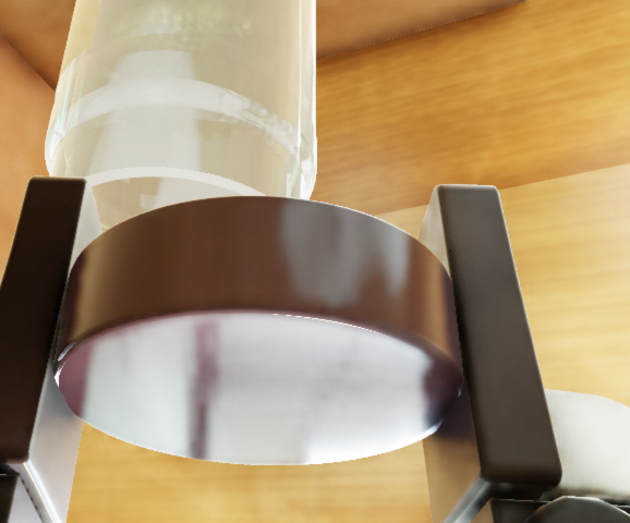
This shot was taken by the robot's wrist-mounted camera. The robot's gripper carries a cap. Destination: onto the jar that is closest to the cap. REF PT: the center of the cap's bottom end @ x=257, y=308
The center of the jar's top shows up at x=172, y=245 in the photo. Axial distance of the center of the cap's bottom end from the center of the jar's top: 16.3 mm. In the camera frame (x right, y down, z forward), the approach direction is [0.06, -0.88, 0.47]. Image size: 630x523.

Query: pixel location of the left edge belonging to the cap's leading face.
x=70, y=295
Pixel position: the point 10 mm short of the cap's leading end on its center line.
x=254, y=388
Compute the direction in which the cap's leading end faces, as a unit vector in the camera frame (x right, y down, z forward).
[0.06, -0.84, 0.54]
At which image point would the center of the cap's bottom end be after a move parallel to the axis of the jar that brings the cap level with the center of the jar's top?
x=261, y=192
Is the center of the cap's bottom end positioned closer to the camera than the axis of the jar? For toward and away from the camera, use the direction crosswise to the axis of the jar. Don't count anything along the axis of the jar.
yes
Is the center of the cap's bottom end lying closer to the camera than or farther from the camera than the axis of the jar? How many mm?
closer, 15.4 mm
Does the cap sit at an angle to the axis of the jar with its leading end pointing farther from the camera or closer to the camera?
farther
